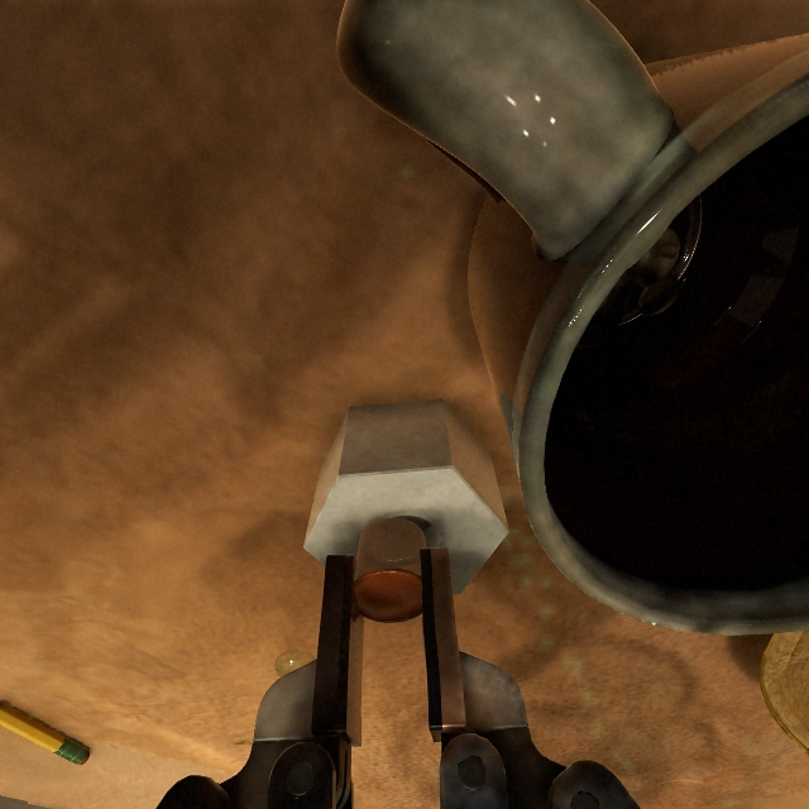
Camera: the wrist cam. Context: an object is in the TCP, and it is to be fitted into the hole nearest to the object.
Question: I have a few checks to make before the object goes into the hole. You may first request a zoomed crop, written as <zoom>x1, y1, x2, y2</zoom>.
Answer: <zoom>300, 460, 490, 650</zoom>
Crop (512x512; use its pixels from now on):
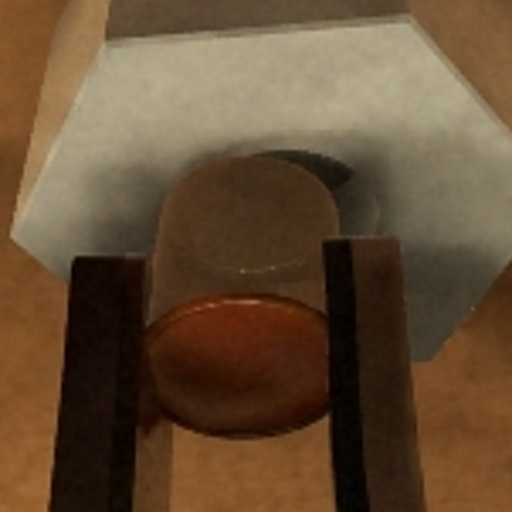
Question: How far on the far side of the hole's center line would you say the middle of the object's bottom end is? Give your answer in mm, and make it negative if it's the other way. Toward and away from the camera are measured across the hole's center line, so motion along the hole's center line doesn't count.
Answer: -2.5
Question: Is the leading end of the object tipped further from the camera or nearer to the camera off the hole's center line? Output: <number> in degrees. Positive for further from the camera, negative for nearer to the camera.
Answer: -1
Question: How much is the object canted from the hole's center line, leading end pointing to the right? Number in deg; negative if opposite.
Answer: 1
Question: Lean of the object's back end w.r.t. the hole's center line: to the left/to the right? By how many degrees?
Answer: left, 1 degree
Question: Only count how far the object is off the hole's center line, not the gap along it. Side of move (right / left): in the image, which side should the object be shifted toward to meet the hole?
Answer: Right
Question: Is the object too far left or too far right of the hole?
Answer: left
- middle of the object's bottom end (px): [249, 214]
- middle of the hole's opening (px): [283, 219]
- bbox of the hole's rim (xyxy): [188, 150, 378, 283]
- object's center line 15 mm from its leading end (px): [245, 339]
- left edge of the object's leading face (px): [160, 213]
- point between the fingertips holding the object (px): [245, 289]
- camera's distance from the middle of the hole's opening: 14.3 cm
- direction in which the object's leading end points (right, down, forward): [0.00, -0.54, 0.84]
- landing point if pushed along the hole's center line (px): [249, 202]
